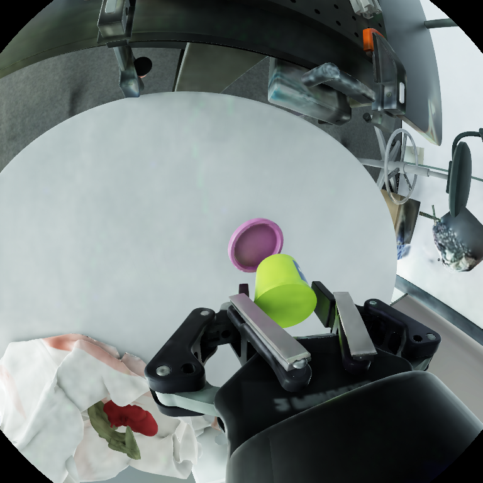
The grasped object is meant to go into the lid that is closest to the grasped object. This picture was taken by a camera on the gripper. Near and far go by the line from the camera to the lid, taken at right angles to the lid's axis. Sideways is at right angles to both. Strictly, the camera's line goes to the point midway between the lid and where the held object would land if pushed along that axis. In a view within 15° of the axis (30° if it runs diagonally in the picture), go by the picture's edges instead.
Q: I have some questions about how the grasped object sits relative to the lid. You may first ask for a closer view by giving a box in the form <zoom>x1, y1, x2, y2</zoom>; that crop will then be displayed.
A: <zoom>240, 190, 380, 330</zoom>
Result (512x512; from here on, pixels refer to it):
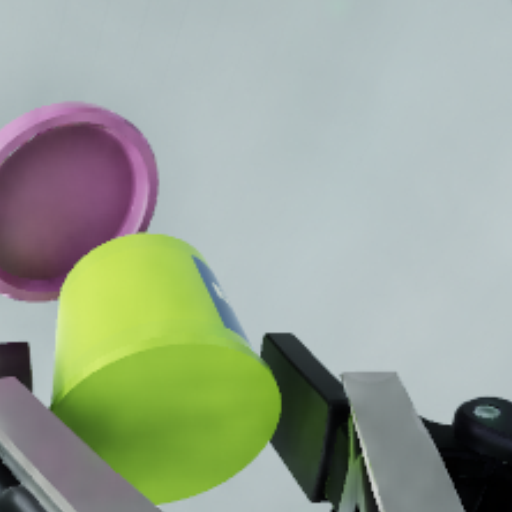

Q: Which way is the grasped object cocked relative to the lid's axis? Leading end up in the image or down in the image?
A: up

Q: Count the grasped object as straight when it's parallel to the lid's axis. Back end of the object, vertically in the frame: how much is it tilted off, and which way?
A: 18°, down

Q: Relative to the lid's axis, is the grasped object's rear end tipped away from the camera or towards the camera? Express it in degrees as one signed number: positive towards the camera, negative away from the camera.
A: 10

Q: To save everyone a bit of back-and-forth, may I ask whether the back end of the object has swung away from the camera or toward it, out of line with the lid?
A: Toward

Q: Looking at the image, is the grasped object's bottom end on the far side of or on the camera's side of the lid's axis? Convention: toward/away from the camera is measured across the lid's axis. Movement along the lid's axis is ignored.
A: far side

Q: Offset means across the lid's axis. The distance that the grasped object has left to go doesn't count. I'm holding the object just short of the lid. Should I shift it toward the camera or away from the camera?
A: I should shift it toward the camera.
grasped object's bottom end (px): [136, 294]
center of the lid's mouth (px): [66, 210]
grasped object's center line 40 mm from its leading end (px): [166, 407]
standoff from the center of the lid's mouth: 8 mm
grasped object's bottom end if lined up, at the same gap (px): [81, 223]
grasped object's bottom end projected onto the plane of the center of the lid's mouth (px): [120, 279]
